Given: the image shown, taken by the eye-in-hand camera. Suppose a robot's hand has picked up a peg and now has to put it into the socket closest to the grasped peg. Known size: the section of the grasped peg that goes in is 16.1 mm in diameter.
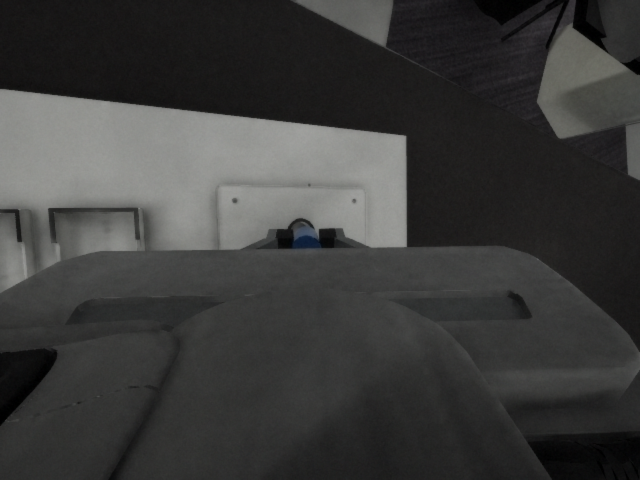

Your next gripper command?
Tilt the peg's tail end 8° toward the top of the picture and 21° further from the camera, pivoting on its leading end. Move the peg 0.0025 m toward the top of the picture. Then push it straight in.
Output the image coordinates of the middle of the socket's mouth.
(301, 233)
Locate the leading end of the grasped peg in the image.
(306, 237)
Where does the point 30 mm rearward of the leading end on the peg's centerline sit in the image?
(306, 245)
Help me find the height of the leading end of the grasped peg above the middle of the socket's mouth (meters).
0.0097 m
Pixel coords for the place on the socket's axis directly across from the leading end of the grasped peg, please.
(306, 234)
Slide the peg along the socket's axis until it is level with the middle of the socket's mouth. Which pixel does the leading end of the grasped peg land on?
(301, 237)
